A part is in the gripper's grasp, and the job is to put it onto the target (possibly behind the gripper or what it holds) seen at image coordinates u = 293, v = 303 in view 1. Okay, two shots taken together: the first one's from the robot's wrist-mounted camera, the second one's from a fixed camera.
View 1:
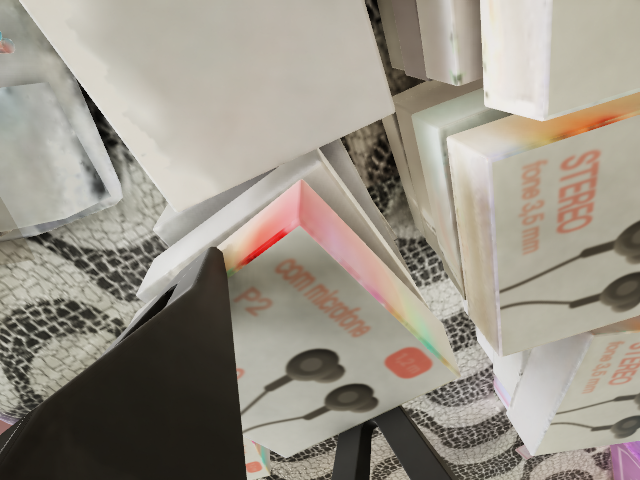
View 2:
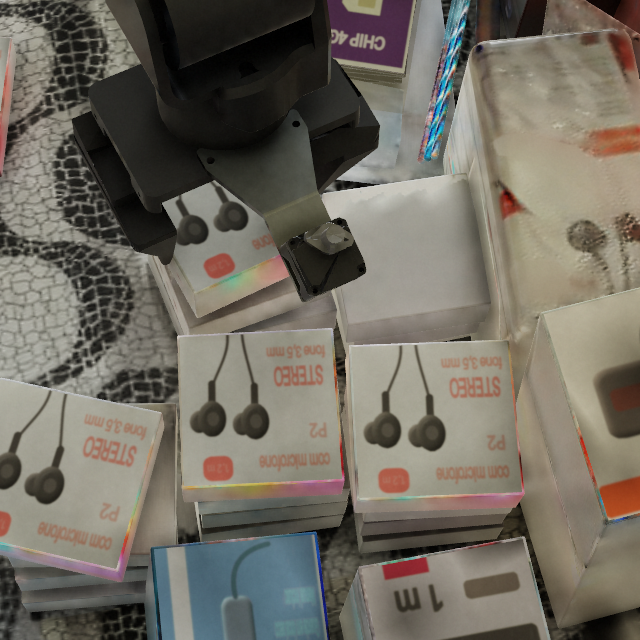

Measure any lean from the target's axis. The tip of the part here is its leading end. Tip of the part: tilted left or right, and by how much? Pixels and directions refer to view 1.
Right by 6°
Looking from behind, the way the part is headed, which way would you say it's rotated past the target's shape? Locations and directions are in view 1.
Counterclockwise.
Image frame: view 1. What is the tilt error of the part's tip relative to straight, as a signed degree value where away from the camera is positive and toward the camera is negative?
-5°
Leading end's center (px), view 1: (294, 317)
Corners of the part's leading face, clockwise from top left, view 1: (137, 310), (301, 175), (443, 323), (289, 403)
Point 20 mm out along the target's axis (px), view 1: (296, 344)
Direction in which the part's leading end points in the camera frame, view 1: [-0.02, -0.56, 0.83]
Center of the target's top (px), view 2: (233, 235)
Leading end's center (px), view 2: (233, 228)
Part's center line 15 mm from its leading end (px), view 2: (231, 212)
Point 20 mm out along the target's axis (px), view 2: (233, 217)
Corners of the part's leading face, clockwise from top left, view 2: (131, 203), (266, 143), (337, 255), (197, 319)
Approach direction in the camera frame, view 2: [-0.05, 0.38, 0.92]
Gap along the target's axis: 7.2 mm
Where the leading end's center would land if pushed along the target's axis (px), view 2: (233, 235)
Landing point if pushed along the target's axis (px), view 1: (293, 303)
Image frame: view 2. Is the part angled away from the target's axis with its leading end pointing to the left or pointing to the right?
Right
